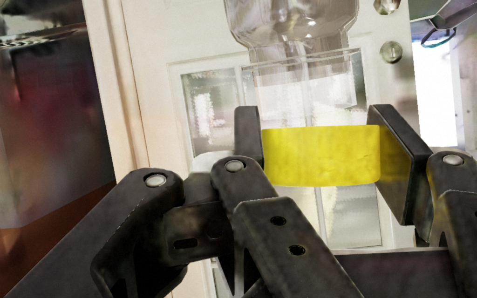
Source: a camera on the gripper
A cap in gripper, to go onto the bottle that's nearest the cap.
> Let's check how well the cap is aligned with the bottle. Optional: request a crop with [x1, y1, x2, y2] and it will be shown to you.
[220, 20, 420, 220]
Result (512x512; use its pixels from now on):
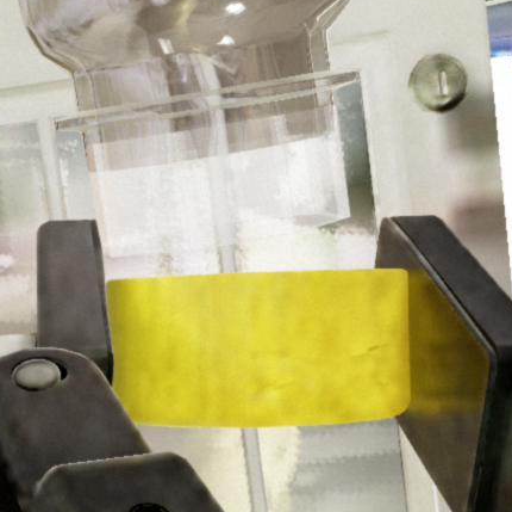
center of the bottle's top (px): (222, 234)
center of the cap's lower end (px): (254, 275)
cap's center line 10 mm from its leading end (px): (257, 361)
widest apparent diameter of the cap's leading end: 301 px
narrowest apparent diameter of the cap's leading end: 8 px
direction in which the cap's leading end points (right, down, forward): [-0.03, -1.00, -0.02]
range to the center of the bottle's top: 15.9 cm
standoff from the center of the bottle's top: 5.1 mm
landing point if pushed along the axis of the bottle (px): (248, 231)
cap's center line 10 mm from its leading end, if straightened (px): (265, 359)

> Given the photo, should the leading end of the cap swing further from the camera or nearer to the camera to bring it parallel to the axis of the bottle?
nearer

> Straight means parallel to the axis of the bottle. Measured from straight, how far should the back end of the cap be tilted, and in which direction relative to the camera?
8°, away from the camera

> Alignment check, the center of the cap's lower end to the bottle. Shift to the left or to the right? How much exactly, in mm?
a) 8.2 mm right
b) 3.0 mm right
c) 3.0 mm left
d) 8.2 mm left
c

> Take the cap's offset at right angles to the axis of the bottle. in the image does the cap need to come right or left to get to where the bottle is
left

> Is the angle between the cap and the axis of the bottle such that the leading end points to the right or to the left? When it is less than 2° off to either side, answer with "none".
right

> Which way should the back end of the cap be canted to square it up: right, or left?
It should be canted right.
